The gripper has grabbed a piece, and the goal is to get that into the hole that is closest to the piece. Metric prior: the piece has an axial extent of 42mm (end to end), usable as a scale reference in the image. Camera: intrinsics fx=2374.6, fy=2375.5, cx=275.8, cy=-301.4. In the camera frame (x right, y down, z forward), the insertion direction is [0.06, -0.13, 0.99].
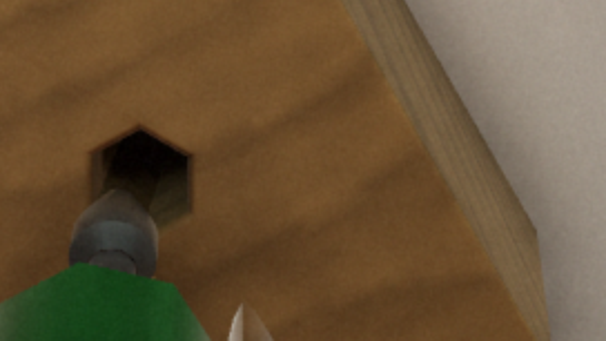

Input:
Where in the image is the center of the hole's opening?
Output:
[139, 184]

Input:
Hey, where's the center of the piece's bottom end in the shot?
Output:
[119, 200]

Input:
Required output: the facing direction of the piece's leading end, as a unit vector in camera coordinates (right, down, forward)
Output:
[0.00, -0.30, 0.95]

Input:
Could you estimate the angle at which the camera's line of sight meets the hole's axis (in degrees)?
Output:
20.3

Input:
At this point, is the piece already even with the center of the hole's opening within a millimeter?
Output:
no

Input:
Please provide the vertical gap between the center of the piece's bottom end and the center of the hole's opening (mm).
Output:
11

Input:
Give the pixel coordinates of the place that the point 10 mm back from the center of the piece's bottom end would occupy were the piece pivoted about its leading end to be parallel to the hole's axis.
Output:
[94, 268]

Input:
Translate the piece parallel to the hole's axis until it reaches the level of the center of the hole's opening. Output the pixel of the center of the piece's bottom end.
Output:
[143, 137]

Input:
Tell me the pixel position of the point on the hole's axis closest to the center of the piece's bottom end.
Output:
[115, 251]

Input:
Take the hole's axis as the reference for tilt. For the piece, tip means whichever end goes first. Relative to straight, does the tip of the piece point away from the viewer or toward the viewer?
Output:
toward

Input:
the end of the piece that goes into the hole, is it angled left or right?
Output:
left

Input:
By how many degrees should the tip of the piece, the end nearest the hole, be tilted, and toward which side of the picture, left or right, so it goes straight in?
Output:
6.7° to the right

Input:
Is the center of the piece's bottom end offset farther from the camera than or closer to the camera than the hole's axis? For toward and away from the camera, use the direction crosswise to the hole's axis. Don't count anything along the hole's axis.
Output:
closer

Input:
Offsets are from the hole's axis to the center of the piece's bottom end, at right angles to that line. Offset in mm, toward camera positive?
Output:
3 mm
